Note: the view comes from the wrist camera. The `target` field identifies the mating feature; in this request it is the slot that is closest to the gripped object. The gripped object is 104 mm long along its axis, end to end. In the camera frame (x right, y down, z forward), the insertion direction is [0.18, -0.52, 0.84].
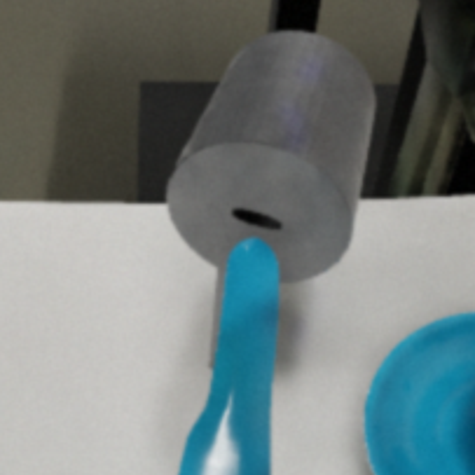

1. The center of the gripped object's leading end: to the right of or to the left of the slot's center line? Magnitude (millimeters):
right, 1.3 mm

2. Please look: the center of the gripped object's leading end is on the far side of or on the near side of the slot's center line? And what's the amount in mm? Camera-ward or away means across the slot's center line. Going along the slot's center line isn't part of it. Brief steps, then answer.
Leading end at (255, 240), slot at (256, 219)
Gap along the axis ≈ 11.2 mm
Pushed straight in, it lands at (266, 209)
Its miss has a component of 12.3 px to the near side
Scale that way ≈ 2.89 px/mm
Offset = 12.3 / 2.89 = 4.3 mm
Answer: near side, 4.3 mm

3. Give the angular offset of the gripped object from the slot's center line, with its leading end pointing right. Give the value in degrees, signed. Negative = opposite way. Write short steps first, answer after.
Leading end at (255, 240)
50 mm back along its center line: (237, 429)
If it were straight, that would be at (193, 421)
The difference has a component of 43.6 px right
At about 5.44 px/mm, that's 43.6 / 5.44 = 8.0 mm
Its rear end leans asin(8.0 / 50) = 9° that way, so its leading end points left
Answer: -9
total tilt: 9°
